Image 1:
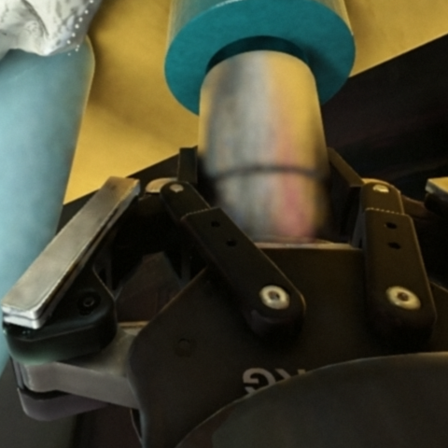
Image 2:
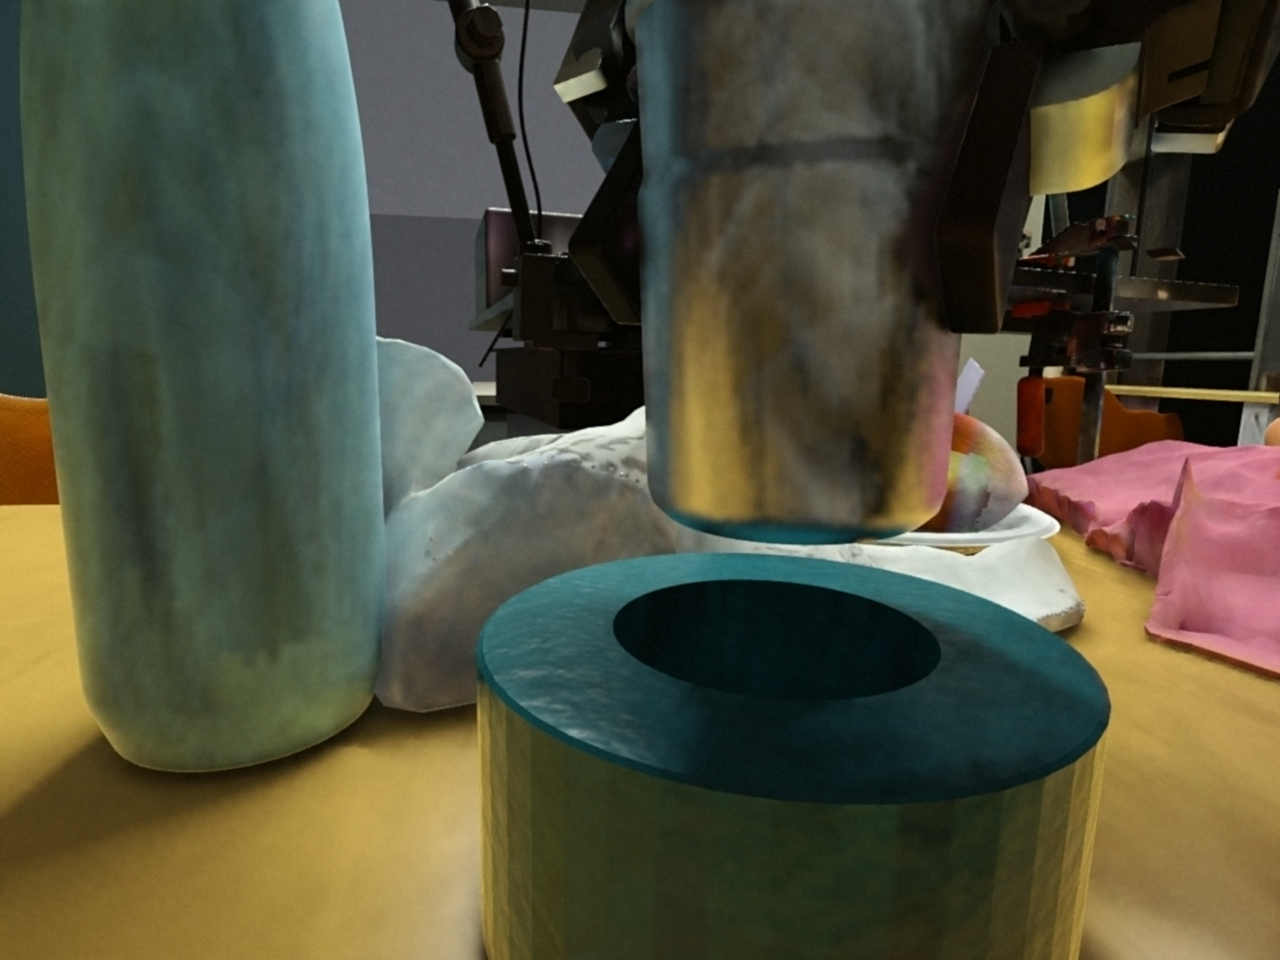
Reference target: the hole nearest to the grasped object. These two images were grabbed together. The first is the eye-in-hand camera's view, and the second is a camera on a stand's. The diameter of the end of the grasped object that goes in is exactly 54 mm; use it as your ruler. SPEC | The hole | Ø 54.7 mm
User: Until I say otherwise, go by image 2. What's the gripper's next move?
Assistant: Swing the grasped object's back end 4 deg further from the camera, pivoting on its leading end. Move the grasped object 2.4 mm to the left and 13.8 mm nearer to the camera. Then slide it straight in.
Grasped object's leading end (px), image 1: (255, 83)
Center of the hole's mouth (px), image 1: (255, 75)
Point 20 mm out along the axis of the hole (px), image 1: (257, 104)
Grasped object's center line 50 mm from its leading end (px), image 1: (261, 178)
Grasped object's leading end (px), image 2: (790, 509)
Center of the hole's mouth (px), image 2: (770, 626)
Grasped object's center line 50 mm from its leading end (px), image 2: (798, 228)
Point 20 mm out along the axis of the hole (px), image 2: (776, 513)
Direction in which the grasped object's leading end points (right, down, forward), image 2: [0.02, 0.97, 0.22]
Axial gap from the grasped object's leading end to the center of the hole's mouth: 18.1 mm
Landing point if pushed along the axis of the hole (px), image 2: (785, 602)
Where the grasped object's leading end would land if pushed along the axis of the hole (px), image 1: (253, 56)
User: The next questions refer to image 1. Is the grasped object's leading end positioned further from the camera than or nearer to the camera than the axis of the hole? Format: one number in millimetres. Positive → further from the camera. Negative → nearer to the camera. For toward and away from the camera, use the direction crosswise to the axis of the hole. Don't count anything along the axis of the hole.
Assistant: -14.0
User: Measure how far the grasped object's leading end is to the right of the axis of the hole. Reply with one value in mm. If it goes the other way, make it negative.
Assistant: -0.2
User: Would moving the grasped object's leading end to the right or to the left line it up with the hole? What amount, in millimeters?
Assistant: Right, 0.2 mm
